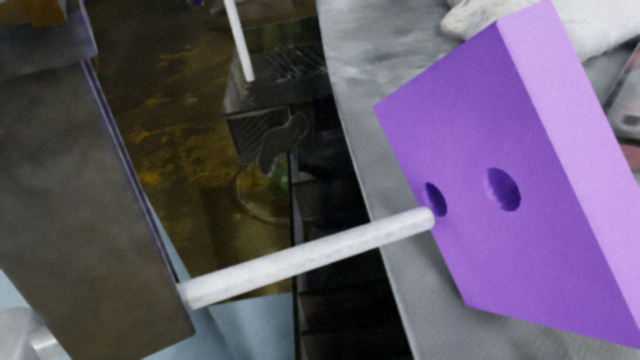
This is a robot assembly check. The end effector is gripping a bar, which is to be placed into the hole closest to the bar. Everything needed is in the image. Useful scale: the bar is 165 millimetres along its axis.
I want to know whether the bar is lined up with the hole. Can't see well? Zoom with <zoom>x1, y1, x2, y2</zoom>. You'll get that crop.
<zoom>310, 150, 470, 310</zoom>
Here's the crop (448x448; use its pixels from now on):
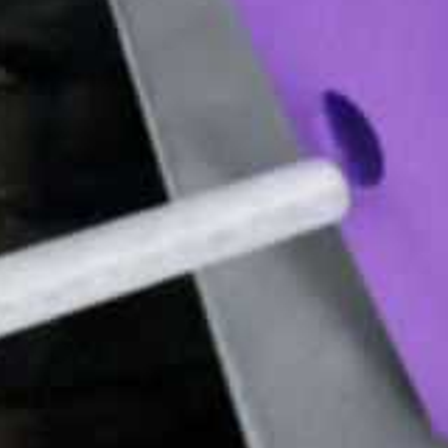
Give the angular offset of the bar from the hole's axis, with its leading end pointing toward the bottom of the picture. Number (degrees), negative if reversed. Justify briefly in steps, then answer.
Leading end at (332, 187)
30 mm back along its center line: (144, 246)
If it were straight, that would be at (152, 288)
The difference has a component of 40.7 px toward the top of the picture
At about 7.84 px/mm, that's 40.7 / 7.84 = 5.2 mm
Its rear end leans asin(5.2 / 30) = 10° that way, so its leading end points toward the bottom of the picture
So: +10
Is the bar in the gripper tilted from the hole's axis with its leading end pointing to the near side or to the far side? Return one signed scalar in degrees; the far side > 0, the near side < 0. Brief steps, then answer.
If it were straight, the bar would be seen about 62° from end-on
It's seen about 56° from end-on
Its rear end leans 62 - 56 = 6° to the near side, so its leading end points to the far side
So: +6
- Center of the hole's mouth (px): (347, 138)
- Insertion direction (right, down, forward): [0.86, -0.41, 0.31]
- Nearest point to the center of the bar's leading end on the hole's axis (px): (313, 157)
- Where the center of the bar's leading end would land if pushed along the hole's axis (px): (365, 168)
